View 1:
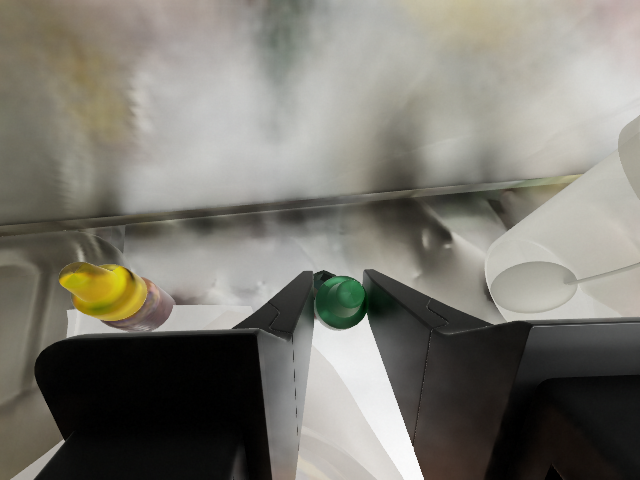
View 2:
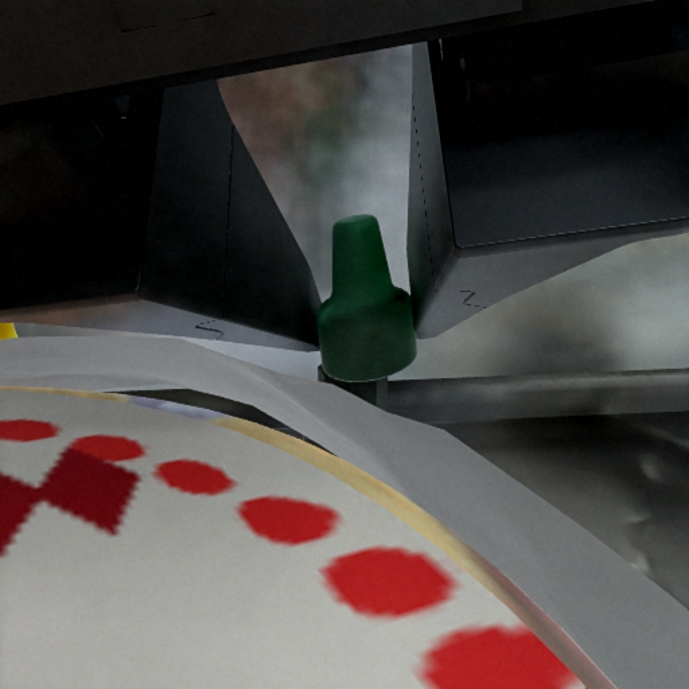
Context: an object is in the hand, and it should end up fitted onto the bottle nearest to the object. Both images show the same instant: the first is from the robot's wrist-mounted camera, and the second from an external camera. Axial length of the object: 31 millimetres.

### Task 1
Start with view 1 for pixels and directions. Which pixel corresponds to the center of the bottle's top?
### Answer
[324, 287]
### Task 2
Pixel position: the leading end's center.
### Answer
[338, 305]
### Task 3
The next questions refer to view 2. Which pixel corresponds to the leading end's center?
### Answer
[370, 362]
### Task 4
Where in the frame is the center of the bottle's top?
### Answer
[352, 367]
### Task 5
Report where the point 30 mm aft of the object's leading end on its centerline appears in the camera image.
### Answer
[347, 222]
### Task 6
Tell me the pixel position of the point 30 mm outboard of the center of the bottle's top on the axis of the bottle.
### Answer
[352, 236]
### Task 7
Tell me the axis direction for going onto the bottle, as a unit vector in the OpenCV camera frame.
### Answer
[0.00, 0.94, 0.35]
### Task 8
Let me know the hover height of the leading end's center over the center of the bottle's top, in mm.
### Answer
5.1 mm
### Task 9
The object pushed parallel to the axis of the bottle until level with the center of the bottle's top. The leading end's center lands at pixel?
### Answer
[370, 384]
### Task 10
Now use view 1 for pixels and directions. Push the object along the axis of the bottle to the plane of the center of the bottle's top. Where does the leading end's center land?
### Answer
[335, 307]
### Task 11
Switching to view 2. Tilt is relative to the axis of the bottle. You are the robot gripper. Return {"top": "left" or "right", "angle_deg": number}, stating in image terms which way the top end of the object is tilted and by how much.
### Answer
{"top": "left", "angle_deg": 9}
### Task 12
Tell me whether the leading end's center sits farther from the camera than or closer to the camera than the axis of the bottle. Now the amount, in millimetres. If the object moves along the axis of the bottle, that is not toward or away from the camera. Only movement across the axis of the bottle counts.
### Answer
closer, 9.3 mm
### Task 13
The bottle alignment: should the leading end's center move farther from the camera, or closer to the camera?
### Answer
farther
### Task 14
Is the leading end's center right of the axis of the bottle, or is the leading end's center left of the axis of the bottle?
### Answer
right
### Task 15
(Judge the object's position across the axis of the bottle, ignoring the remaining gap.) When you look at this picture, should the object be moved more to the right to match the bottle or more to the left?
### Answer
left
